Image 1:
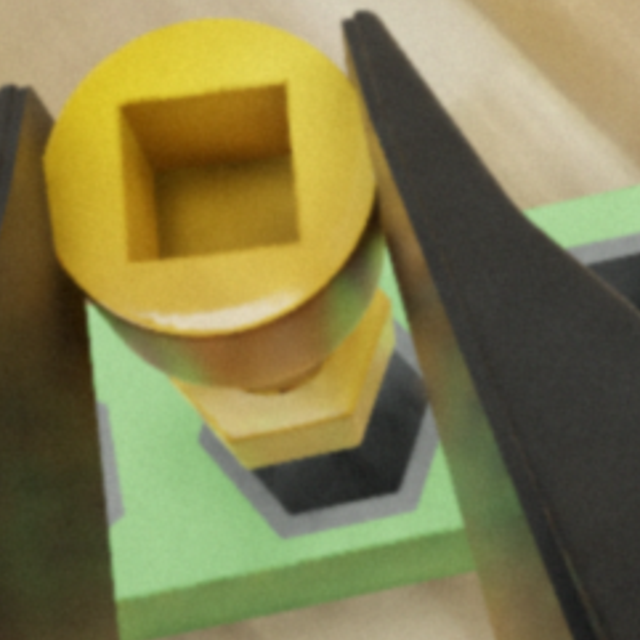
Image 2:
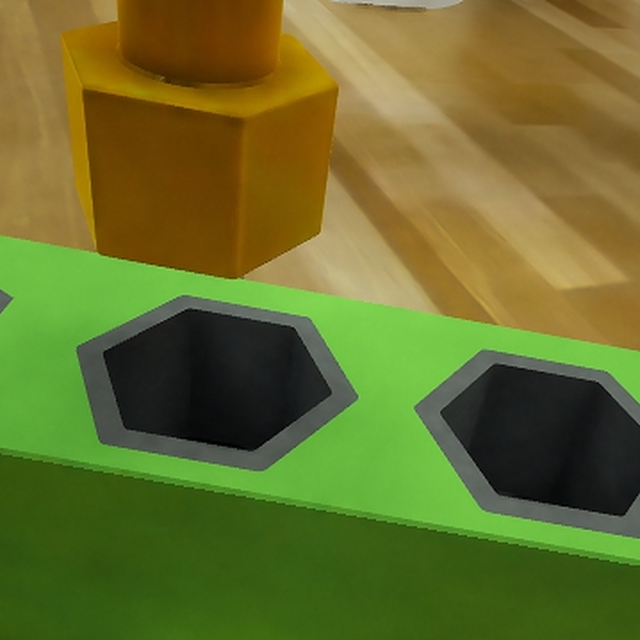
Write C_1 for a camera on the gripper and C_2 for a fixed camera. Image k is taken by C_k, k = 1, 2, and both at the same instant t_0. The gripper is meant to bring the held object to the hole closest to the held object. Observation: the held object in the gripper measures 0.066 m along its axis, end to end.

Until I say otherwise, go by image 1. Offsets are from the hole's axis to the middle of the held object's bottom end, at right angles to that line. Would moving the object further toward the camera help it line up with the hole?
Yes
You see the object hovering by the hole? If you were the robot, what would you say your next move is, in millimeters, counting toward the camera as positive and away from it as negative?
+2 mm
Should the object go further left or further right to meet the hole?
right
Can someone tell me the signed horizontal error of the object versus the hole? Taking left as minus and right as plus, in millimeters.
-3 mm
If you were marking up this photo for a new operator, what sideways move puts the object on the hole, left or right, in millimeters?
Right, 3 mm
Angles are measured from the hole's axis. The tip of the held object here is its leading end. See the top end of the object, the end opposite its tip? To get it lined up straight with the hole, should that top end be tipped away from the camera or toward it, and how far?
Away from the camera, 2.5 degrees.
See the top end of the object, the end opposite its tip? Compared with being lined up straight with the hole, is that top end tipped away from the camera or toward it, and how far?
Toward the camera, 2.5 degrees.
